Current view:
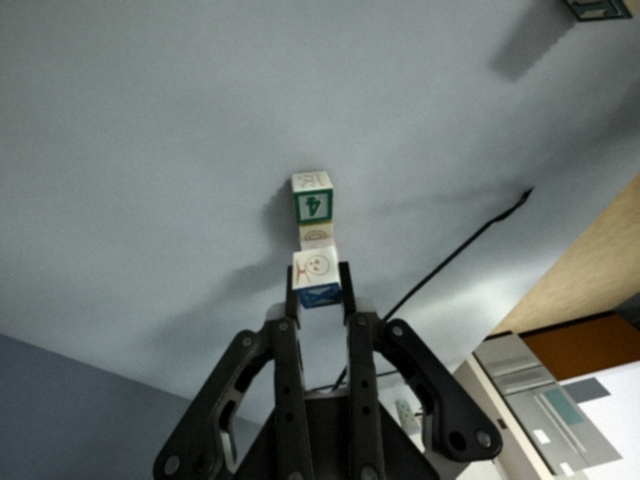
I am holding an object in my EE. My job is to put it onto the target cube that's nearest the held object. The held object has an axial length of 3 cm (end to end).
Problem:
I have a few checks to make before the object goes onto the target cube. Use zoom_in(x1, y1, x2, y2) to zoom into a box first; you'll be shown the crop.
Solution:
zoom_in(280, 200, 390, 310)
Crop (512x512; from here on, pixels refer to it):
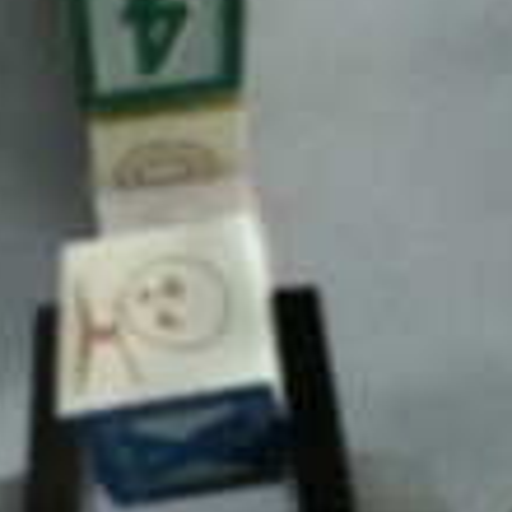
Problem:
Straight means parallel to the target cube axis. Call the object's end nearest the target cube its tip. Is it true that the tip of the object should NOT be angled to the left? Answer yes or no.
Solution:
no
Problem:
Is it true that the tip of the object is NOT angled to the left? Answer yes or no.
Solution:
yes
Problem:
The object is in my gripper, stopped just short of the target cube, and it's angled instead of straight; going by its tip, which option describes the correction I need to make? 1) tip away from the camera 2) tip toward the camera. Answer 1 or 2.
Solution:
1
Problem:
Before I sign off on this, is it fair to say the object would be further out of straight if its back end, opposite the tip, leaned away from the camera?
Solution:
Yes
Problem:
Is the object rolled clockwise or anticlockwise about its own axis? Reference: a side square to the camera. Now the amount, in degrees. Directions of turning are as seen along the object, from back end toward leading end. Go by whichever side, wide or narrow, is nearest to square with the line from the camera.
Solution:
Anticlockwise, 11 degrees
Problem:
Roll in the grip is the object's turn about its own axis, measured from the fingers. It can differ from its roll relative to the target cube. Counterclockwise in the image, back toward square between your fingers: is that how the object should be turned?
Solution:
No
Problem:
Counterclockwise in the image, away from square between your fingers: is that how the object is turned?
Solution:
Yes
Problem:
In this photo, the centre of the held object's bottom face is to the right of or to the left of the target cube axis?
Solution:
Left
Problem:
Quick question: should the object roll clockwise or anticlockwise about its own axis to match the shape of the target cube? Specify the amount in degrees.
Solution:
Clockwise, 12 degrees
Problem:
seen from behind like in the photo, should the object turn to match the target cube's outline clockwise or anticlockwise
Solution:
clockwise
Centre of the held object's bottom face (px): (175,281)
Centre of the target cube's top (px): (167,149)
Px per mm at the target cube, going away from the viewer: 4.1
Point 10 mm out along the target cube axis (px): (176,185)
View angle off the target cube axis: 41 degrees
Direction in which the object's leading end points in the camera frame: [-0.06, -0.73, 0.68]
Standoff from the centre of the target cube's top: 32.6 mm
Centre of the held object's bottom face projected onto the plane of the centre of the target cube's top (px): (146,153)
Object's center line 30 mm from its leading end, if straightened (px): (210,438)
